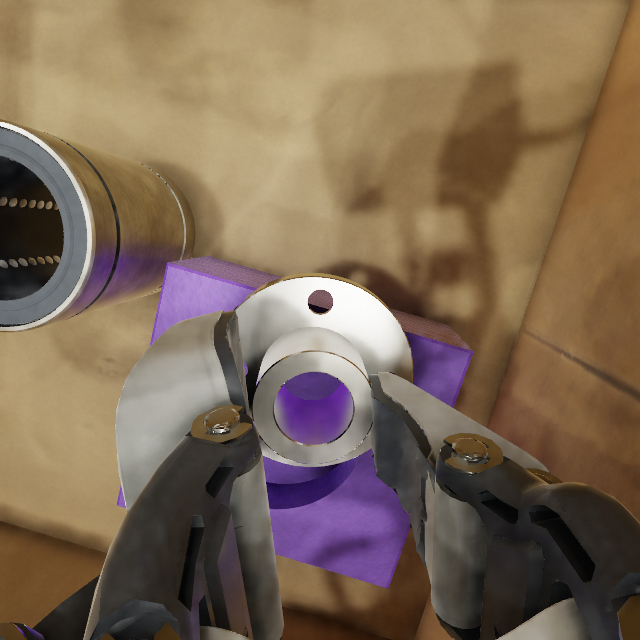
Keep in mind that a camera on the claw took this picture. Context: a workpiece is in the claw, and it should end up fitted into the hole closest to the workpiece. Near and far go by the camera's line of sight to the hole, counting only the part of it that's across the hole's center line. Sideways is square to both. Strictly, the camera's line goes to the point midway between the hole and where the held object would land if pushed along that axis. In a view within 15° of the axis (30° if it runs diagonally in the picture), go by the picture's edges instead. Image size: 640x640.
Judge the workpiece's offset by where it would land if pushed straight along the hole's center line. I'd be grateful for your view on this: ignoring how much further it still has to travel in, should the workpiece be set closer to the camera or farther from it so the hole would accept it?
farther
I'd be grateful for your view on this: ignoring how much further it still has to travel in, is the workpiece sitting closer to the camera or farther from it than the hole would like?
closer
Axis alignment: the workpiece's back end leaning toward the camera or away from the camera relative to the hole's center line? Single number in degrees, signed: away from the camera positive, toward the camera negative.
1
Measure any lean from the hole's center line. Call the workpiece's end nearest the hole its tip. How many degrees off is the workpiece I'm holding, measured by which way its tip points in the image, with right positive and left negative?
-8°
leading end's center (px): (312, 369)
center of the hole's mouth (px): (272, 424)
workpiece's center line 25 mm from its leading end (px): (313, 407)
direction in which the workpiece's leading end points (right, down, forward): [-0.03, -0.25, 0.97]
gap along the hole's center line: 11.9 mm
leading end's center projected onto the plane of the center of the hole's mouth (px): (315, 358)
